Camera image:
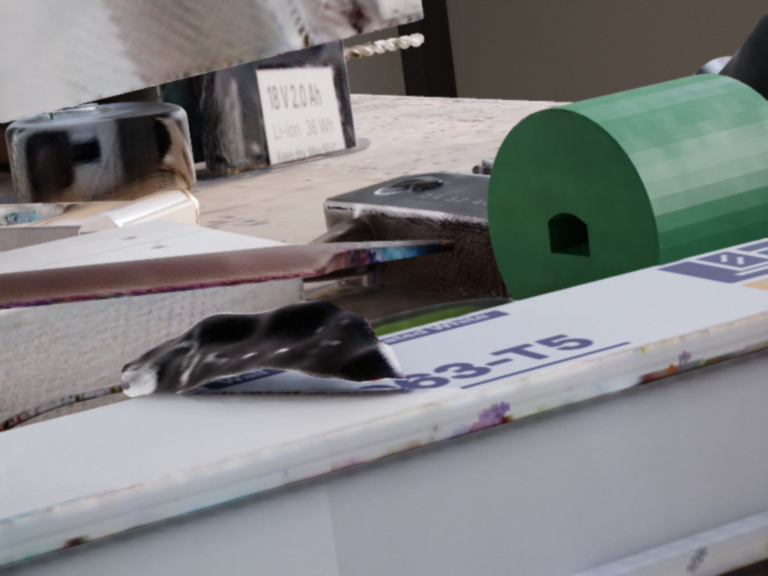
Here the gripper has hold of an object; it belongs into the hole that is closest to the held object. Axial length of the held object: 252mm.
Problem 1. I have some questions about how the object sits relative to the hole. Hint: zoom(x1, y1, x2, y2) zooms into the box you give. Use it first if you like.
zoom(330, 40, 670, 380)
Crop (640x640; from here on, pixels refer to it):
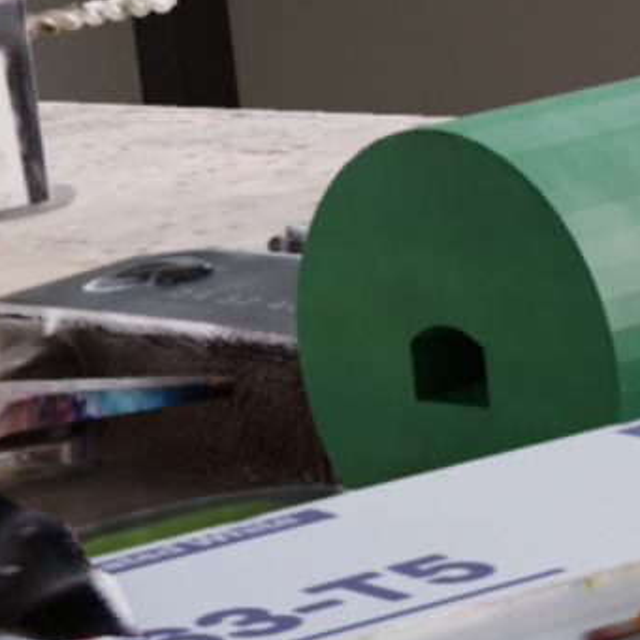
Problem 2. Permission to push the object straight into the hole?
No. Swing the object's rear end 8 degrees down in the image, pivoting on its leading end. Shift the object 4.6 mm down in the image and 6.9 mm towards the camera. Then guide it straight in.
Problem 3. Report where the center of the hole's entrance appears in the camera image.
(448, 364)
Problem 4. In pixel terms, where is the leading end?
(228, 385)
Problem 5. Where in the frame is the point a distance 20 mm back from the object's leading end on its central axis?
(99, 396)
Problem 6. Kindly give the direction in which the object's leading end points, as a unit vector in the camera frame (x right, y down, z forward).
[0.79, -0.08, 0.61]
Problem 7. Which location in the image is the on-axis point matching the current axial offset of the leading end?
(271, 412)
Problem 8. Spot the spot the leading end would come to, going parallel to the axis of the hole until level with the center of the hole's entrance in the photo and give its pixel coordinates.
(404, 338)
